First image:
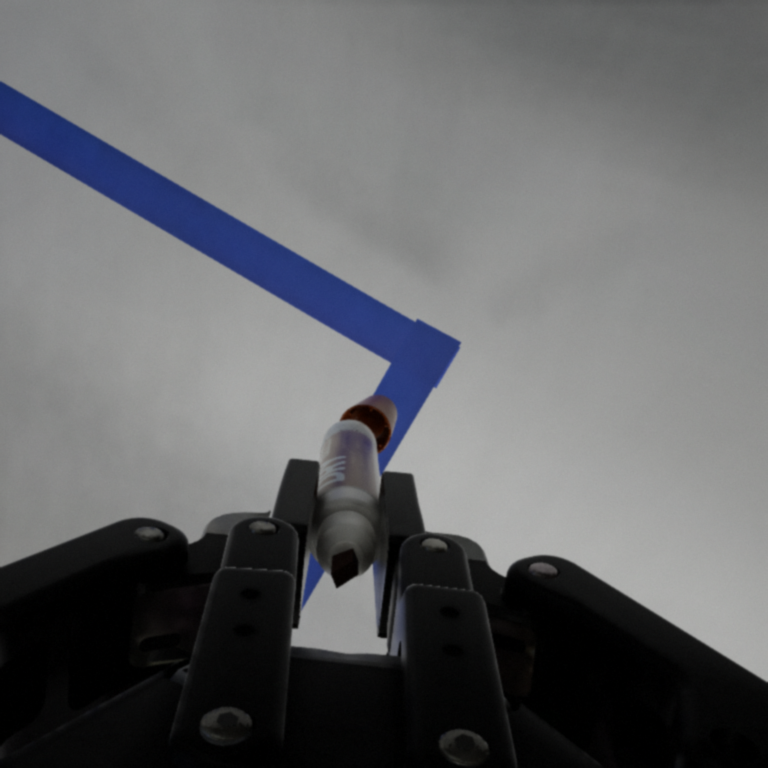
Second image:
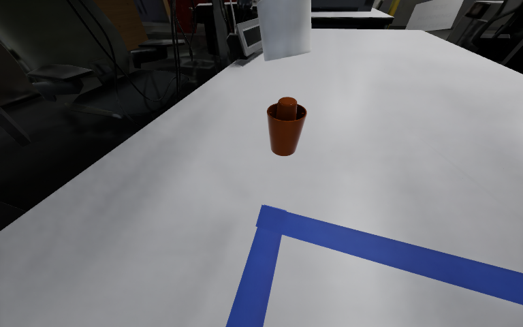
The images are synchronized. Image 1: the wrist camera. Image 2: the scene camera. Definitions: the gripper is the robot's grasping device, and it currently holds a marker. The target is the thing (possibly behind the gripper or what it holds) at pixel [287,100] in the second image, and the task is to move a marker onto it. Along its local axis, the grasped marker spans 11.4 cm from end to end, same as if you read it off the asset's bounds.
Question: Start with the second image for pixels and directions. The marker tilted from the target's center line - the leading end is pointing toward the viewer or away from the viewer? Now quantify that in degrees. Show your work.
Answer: If it were straight, the marker would be seen about 77° from end-on
It's seen about 89° from end-on
Its tail end leans 89 - 77 = 12° away from the viewer, so its leading end points toward the viewer
=> 12° toward
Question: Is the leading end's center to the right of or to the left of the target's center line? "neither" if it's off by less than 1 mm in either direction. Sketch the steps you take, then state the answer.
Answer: Leading end at [287, 56], target at [287, 100]
Gap along the axis ≈ 17.2 mm
Pushed straight on, it lands at [283, 100]
Its miss has a component of 3.8 px to the left
Scale that way ≈ 2.21 px/mm
Offset = 3.8 / 2.21 = 1.7 mm
=> left
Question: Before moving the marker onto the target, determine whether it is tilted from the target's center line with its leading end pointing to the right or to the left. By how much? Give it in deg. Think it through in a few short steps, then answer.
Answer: Leading end at [287, 56]
10 mm back along its center line: [284, 23]
If it were straight, that would be at [289, 22]
The difference has a component of 5.2 px to the left
At about 2.92 px/mm, that's 5.2 / 2.92 = 1.8 mm
Its tail end leans asin(1.8 / 10) = 10° that way, so its leading end points to the right
=> 10° right
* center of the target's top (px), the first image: [360, 435]
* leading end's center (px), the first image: [349, 446]
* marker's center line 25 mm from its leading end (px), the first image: [348, 464]
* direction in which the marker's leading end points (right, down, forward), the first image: [-0.03, -0.14, 0.99]
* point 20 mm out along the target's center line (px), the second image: [292, 48]
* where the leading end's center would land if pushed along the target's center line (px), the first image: [361, 430]
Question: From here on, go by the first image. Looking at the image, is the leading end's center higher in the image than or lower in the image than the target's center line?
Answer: higher
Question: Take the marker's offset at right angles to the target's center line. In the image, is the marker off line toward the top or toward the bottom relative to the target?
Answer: Toward the top
